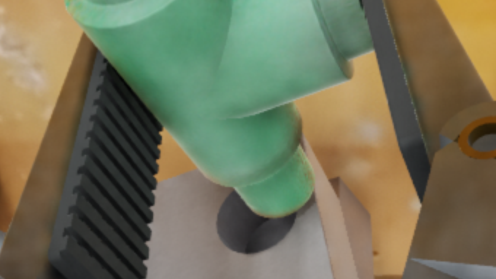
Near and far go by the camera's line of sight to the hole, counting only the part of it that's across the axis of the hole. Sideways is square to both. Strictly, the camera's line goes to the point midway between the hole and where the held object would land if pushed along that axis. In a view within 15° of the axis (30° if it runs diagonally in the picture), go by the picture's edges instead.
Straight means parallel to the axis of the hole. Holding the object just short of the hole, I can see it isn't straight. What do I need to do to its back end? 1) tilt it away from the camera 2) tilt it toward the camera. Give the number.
1
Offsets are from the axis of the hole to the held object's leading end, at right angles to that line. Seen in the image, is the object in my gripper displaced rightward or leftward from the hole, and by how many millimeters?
Rightward, 10 mm
